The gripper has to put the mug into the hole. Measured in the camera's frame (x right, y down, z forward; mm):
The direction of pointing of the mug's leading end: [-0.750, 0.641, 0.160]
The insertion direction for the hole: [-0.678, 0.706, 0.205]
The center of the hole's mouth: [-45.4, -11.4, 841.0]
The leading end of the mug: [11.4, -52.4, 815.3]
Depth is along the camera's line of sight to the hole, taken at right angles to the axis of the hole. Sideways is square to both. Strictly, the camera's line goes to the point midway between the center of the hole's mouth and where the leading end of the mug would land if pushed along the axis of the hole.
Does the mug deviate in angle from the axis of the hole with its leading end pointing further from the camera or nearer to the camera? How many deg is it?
2° nearer

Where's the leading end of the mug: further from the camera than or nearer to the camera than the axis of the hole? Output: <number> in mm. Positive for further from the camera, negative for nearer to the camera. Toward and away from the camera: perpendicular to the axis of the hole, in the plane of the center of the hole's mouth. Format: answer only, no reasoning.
-11.6

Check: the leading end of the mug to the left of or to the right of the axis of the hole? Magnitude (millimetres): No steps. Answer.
12.1 mm right

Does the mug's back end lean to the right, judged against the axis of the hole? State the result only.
Yes
